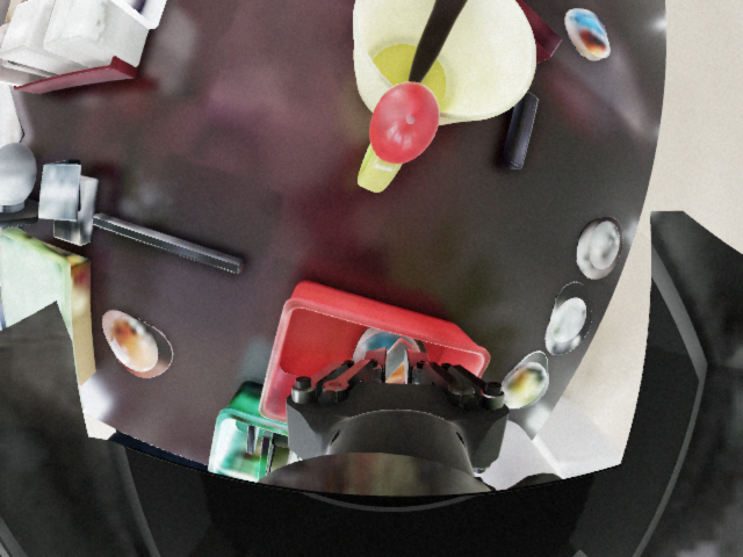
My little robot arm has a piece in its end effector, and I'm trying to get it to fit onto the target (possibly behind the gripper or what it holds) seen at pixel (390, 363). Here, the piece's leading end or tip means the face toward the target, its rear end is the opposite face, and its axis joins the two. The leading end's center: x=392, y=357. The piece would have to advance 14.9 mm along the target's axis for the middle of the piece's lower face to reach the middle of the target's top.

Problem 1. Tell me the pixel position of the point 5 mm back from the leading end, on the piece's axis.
x=392, y=360
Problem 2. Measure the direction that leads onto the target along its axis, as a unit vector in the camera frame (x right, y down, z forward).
[-0.13, -0.29, 0.95]
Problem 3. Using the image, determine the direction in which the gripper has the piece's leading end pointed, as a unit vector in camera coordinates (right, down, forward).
[0.09, -0.20, 0.97]
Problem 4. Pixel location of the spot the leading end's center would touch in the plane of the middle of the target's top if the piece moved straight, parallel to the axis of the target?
x=388, y=348
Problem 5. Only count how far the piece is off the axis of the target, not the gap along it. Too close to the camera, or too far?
Too close.
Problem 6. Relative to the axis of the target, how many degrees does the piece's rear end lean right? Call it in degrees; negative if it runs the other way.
-10
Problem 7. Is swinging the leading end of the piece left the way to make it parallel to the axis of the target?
Yes
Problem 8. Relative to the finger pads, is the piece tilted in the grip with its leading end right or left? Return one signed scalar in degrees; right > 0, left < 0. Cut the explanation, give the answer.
1
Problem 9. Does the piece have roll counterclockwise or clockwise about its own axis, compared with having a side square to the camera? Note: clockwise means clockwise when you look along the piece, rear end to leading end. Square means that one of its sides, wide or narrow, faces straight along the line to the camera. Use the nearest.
Clockwise
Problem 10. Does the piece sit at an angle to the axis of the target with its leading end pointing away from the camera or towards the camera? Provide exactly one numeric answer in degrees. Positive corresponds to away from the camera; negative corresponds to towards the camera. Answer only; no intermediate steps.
9
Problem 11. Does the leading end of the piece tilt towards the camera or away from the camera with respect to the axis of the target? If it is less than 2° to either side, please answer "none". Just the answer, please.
Away
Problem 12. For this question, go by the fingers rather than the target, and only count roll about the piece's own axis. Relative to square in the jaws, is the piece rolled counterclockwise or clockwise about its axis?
Clockwise
